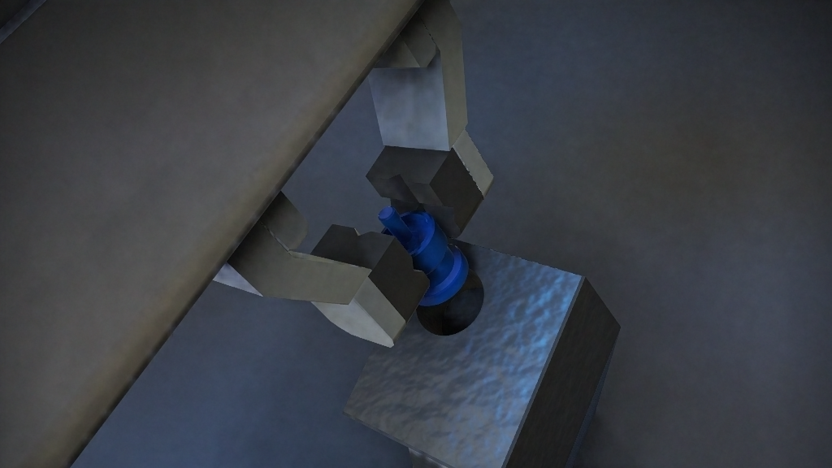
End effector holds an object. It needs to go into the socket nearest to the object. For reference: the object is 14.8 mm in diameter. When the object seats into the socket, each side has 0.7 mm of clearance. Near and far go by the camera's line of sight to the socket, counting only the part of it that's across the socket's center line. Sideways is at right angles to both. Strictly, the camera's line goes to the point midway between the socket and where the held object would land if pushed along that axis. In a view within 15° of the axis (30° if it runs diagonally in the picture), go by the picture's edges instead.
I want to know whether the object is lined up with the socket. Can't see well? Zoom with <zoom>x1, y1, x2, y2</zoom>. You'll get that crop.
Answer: <zoom>360, 160, 560, 360</zoom>
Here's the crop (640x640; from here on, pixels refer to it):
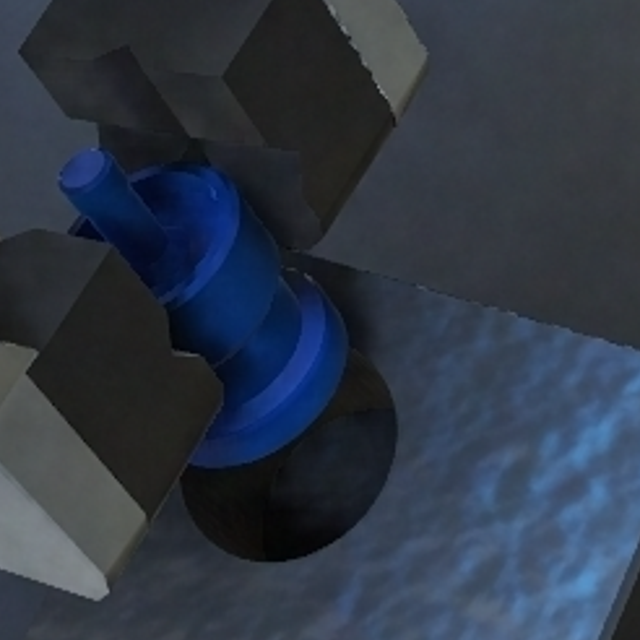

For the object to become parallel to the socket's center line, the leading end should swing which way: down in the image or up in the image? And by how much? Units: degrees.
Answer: 8° up

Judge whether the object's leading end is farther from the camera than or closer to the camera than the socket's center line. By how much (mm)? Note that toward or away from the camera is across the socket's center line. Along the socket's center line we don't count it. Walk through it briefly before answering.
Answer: Leading end at (251, 379), socket at (285, 447)
Gap along the axis ≈ 3.3 mm
Pushed straight in, it lands at (272, 397)
Its miss has a component of 42.9 px farther from the camera
Scale that way ≈ 12.44 px/mm
Offset = 42.9 / 12.44 = 3.4 mm
Final answer: 3.4 mm farther

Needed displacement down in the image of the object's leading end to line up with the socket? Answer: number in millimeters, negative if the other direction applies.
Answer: 1.9

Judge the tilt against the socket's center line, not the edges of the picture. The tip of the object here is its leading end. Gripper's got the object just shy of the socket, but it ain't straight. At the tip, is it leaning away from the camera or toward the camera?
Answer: Toward

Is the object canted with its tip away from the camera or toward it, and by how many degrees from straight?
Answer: Tip toward the camera, 12°
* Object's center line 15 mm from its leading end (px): (144, 242)
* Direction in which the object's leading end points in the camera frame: [0.47, 0.61, 0.63]
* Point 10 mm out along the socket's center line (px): (221, 391)
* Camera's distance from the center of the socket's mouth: 16.0 cm
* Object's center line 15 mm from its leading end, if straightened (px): (149, 288)
